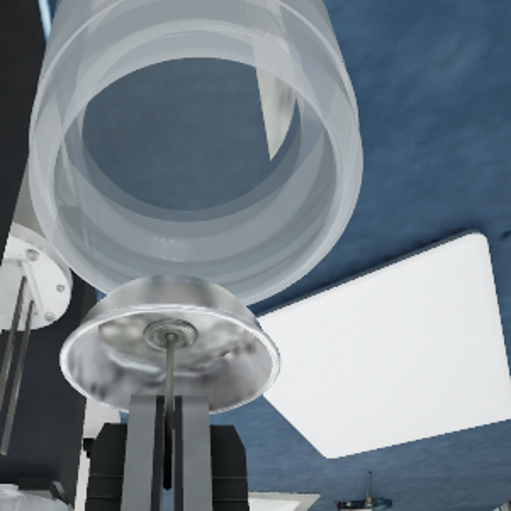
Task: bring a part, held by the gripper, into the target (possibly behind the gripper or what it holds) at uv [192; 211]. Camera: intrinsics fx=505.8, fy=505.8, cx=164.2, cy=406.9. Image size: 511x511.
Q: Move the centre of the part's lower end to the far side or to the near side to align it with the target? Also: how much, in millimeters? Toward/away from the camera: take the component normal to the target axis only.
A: 25 mm to the near side

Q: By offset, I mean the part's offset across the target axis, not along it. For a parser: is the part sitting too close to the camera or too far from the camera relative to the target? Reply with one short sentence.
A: It is too far from the camera.

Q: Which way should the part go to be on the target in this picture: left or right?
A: right

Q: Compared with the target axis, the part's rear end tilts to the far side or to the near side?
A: far side

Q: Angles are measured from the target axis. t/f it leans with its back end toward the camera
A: false

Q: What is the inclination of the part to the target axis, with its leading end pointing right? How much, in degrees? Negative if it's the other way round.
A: 0

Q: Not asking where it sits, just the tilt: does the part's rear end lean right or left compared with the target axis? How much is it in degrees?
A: 0°

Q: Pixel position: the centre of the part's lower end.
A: [171, 317]

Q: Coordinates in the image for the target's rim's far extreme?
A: [190, 305]

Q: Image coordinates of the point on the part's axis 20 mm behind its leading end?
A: [169, 394]

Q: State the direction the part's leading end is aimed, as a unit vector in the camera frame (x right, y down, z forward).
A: [0.02, -0.90, 0.44]

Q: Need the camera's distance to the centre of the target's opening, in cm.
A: 10.4 cm

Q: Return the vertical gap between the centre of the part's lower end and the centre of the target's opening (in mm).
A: 5

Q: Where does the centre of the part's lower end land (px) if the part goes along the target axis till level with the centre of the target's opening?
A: [171, 300]

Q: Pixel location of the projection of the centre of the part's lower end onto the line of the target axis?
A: [193, 229]
